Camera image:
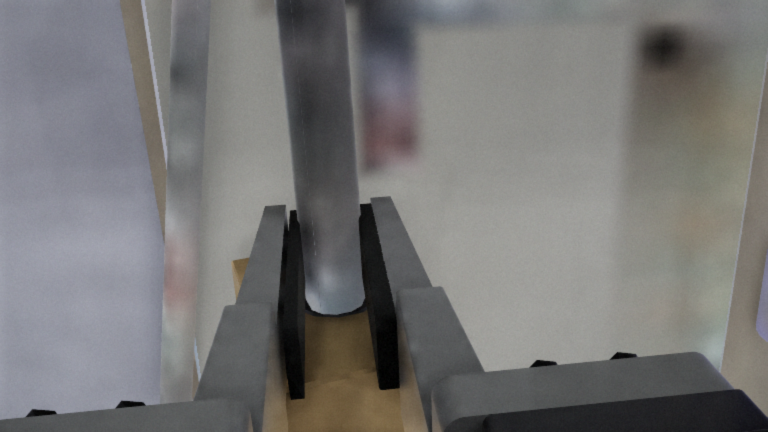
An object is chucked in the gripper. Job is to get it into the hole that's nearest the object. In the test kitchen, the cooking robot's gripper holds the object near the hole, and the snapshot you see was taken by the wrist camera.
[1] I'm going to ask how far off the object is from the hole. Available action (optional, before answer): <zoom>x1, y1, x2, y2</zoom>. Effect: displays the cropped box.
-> <zoom>180, 120, 470, 410</zoom>
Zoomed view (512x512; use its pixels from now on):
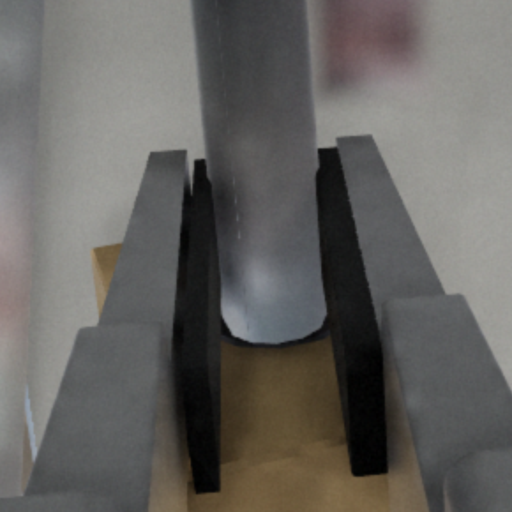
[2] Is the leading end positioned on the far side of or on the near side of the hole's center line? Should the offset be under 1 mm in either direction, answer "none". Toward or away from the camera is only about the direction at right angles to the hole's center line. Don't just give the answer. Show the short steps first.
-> Leading end at (276, 323), hole at (278, 310)
Gap along the axis ≈ 0.2 mm
Pushed straight in, it lands at (277, 325)
Its miss has a component of 14.7 px to the near side
Scale that way ≈ 3.95 px/mm
Offset = 14.7 / 3.95 = 3.7 mm
Answer: near side
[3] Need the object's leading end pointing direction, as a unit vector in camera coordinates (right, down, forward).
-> [0.06, 0.94, 0.34]
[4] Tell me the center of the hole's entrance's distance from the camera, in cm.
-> 14.6 cm
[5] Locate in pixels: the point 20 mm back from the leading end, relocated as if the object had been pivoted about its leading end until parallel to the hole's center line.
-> (263, 156)
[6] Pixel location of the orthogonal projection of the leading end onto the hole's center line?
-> (278, 308)
